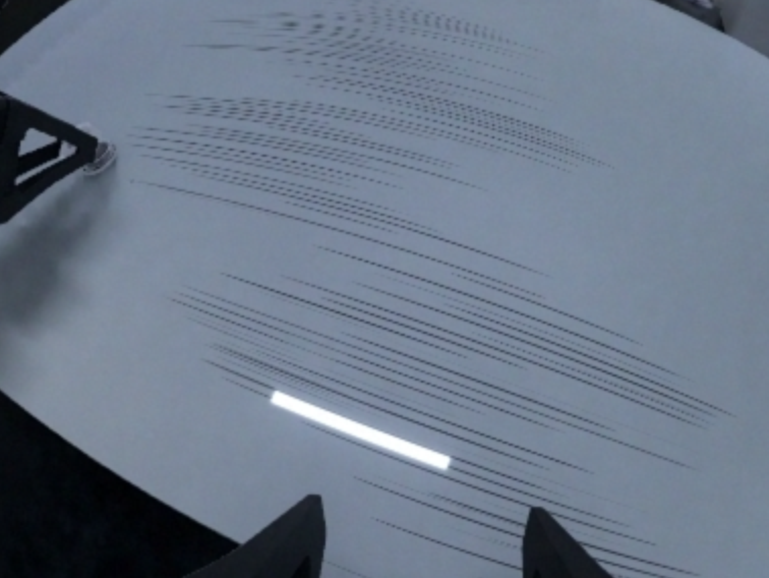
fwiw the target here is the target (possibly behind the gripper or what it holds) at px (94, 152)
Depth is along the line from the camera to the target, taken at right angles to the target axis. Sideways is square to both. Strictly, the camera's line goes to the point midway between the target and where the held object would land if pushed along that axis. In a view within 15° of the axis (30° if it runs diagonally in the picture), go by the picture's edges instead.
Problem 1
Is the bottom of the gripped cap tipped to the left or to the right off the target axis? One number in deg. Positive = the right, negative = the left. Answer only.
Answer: 18
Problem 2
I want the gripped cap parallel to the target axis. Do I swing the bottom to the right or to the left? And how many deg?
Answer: left, 18°
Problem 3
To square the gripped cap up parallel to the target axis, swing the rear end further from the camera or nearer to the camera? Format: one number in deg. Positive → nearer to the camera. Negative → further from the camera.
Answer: -5
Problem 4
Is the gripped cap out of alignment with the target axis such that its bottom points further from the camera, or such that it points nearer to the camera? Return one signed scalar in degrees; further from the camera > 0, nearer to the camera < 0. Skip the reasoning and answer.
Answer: 5
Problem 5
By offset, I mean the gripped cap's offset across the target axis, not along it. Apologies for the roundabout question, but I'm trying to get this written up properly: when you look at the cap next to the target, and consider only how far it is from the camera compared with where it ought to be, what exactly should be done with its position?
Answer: Move it farther from the camera
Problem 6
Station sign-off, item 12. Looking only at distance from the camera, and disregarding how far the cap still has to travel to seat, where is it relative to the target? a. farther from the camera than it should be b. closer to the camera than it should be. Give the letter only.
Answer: b
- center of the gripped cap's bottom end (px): [85, 149]
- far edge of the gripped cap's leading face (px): [79, 140]
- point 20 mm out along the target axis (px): [82, 131]
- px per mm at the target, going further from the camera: 0.6
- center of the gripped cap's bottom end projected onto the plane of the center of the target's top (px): [94, 164]
